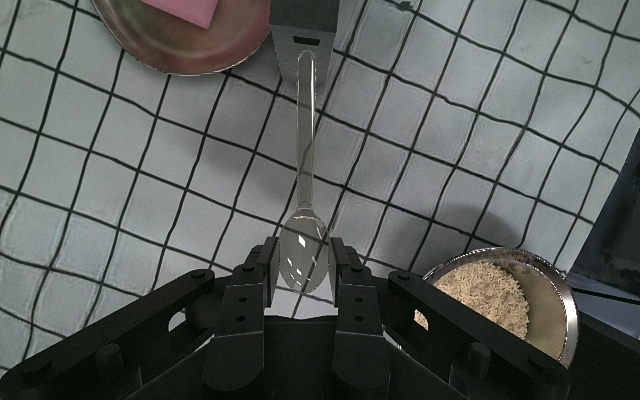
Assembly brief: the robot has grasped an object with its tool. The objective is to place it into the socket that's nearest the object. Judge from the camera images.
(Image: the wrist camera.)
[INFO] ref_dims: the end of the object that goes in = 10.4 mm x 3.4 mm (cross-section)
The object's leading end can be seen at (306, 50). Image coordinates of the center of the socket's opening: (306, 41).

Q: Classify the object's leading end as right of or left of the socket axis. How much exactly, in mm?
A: right, 1 mm
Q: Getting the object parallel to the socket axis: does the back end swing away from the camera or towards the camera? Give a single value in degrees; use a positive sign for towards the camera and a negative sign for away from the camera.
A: 1
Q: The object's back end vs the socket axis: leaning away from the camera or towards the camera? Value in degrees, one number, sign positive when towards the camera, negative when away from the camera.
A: -1
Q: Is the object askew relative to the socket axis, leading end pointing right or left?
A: left
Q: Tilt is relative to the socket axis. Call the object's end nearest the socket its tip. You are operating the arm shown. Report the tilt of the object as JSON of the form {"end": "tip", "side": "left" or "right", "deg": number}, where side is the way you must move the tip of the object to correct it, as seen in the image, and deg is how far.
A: {"end": "tip", "side": "right", "deg": 5}
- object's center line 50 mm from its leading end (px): (305, 145)
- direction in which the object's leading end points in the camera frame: [0.02, -0.99, -0.11]
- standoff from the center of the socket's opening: 3 mm
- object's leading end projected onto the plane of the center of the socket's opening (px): (307, 44)
